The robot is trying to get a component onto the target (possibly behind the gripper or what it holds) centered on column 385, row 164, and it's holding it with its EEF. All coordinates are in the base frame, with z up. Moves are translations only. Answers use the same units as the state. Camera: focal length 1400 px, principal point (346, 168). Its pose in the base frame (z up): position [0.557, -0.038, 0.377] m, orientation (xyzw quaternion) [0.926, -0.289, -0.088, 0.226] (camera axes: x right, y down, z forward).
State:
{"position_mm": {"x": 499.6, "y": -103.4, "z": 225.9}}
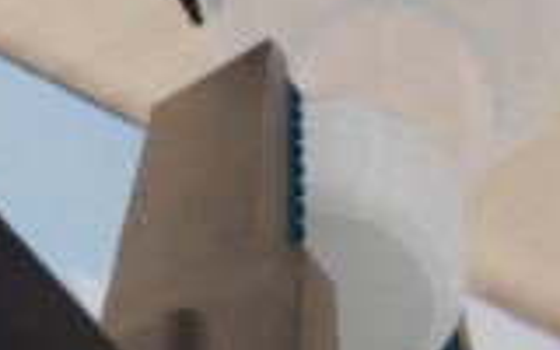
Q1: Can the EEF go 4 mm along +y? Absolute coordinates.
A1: {"x": 499.6, "y": -99.4, "z": 225.9}
